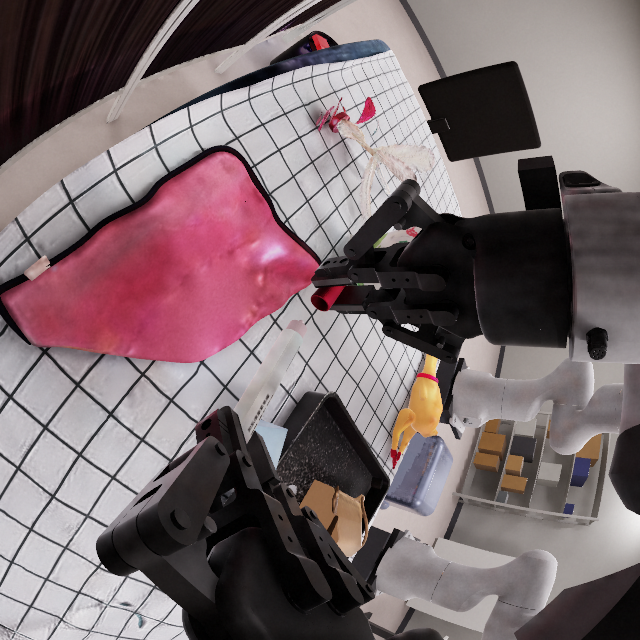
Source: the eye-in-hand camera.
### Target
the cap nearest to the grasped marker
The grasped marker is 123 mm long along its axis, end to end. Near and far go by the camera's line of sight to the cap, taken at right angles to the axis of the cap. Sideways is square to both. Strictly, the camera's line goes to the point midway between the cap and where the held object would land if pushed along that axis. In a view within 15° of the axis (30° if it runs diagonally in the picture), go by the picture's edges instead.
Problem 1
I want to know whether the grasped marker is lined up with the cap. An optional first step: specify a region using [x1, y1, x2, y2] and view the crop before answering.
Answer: [210, 240, 360, 390]
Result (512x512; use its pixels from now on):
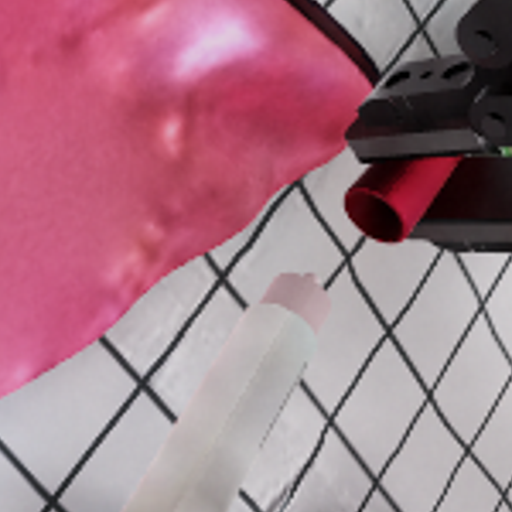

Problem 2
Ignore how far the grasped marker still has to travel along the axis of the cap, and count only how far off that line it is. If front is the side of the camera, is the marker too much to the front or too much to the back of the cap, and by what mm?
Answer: Too much to the front, 11.6 mm.

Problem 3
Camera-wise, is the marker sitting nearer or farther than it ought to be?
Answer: nearer

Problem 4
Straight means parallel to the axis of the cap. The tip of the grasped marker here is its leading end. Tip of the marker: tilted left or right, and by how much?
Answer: Left by 6°

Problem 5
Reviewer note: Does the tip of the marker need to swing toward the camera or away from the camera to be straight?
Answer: The tip needs to swing 9° toward the camera.

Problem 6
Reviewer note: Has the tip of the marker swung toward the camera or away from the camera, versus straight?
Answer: The tip has swung 9° away from the camera.
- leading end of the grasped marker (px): (313, 275)
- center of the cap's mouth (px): (374, 217)
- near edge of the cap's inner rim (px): (386, 202)
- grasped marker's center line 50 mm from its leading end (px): (195, 476)
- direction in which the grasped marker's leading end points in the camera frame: [0.36, -0.67, 0.65]
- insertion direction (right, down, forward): [0.51, -0.68, 0.53]
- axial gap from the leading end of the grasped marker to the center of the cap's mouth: 27.4 mm
